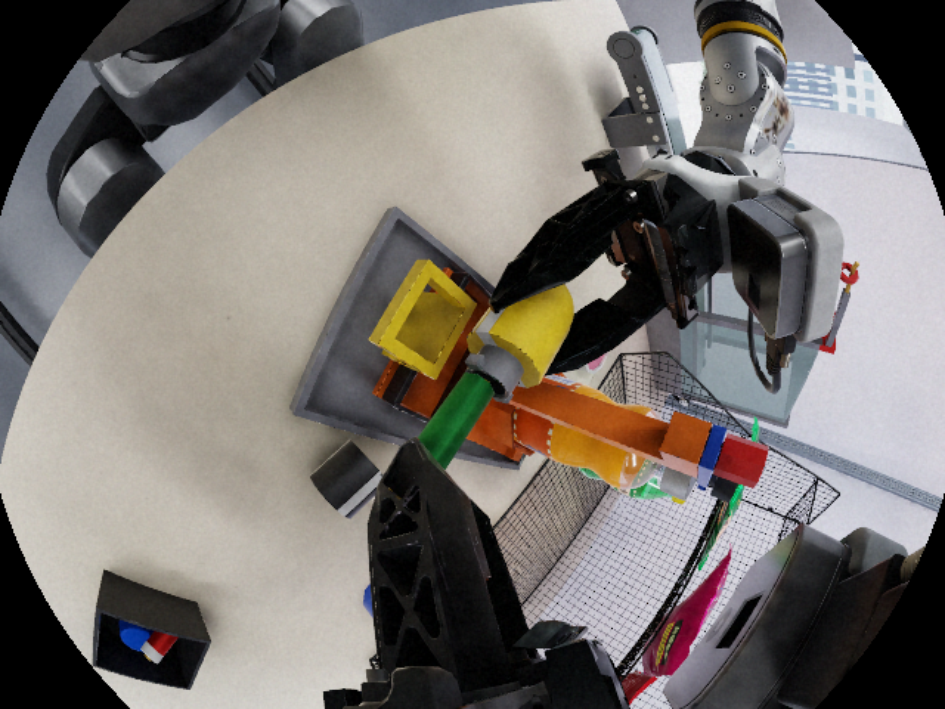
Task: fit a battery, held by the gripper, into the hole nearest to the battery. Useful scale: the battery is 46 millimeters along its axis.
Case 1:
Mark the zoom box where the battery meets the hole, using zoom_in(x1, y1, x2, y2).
zoom_in(400, 320, 560, 480)
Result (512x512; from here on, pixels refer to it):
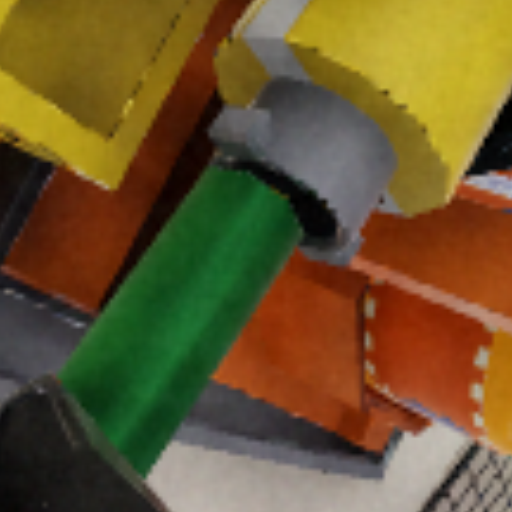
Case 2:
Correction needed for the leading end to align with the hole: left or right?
Right
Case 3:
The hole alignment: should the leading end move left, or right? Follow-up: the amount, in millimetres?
2.6 mm right
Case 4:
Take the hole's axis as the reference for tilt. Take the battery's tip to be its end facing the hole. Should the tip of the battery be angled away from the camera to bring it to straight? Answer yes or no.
no
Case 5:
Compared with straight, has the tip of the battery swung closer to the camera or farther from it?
farther
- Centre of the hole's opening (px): (278, 204)
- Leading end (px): (252, 205)
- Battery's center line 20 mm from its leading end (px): (164, 333)
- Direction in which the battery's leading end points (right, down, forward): [0.51, -0.69, 0.52]
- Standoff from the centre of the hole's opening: 1.9 mm
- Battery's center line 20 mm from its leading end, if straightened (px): (160, 338)
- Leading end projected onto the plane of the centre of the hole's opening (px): (260, 193)
